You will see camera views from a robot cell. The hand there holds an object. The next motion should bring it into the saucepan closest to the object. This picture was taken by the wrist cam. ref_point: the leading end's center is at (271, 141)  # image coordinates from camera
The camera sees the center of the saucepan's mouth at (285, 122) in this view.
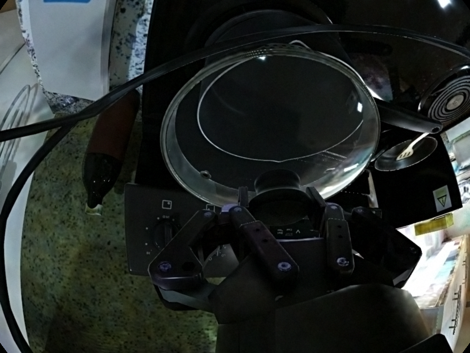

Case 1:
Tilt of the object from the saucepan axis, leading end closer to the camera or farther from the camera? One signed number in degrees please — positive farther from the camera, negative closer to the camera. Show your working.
If it were straight, the object would be seen about 59° from end-on
It's seen about 44° from end-on
Its back end leans 59 - 44 = 15° closer to the camera, so its leading end points farther from the camera
Answer: 15
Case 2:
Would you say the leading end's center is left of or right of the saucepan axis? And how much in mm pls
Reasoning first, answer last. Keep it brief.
Leading end at (271, 141), saucepan at (285, 122)
Gap along the axis ≈ 35.6 mm
Pushed straight in, it lands at (267, 113)
Its miss has a component of 16.1 px left
Scale that way ≈ 0.87 px/mm
Offset = 16.1 / 0.87 = 18.5 mm
Answer: 18.5 mm left
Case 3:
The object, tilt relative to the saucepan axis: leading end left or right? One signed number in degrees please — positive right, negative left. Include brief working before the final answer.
Leading end at (271, 141)
50 mm back along its center line: (277, 182)
If it were straight, that would be at (277, 188)
The difference has a component of 1.3 px right
At about 1.13 px/mm, that's 1.3 / 1.13 = 1.2 mm
Its back end leans asin(1.2 / 50) = 1° that way, so its leading end points left
Answer: -1
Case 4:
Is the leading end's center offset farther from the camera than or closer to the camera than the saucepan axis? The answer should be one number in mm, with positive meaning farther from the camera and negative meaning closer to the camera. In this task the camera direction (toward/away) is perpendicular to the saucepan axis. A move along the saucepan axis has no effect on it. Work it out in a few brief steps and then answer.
Leading end at (271, 141), saucepan at (285, 122)
Gap along the axis ≈ 35.6 mm
Pushed straight in, it lands at (267, 113)
Its miss has a component of 11.3 px closer to the camera
Scale that way ≈ 0.53 px/mm
Offset = 11.3 / 0.53 = 21.3 mm
Answer: -21.3
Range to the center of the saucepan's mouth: 24.0 cm
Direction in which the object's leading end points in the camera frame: [0.03, -0.81, 0.59]
